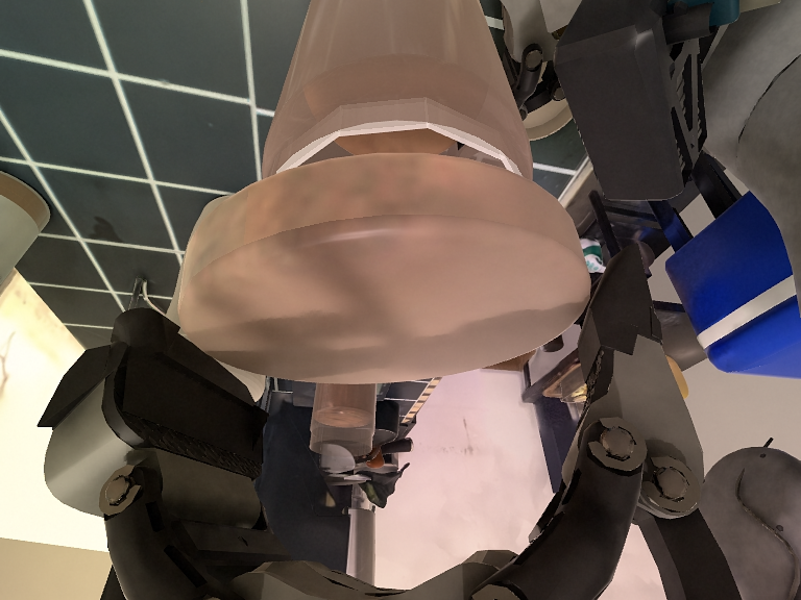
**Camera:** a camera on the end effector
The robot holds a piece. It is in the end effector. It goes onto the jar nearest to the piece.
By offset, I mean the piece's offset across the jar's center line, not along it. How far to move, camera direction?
14.9 mm away from the camera.
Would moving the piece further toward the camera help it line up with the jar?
No
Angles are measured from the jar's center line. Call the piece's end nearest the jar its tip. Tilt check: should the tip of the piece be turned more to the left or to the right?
right
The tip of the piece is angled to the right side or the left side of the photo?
It is angled to the left side.
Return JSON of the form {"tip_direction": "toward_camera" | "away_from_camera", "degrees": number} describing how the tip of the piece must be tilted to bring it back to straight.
{"tip_direction": "away_from_camera", "degrees": 10}
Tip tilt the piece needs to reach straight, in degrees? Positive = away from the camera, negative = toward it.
+10°
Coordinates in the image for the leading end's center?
(387,284)
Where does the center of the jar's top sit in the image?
(400,247)
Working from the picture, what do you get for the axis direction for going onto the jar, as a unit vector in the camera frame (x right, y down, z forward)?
[-0.02, -0.81, 0.58]
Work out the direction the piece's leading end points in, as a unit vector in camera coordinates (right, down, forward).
[-0.08, -0.90, 0.42]
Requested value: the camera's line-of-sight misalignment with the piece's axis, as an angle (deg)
62
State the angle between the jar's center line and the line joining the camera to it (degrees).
47
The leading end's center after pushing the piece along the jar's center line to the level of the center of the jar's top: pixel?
(387,217)
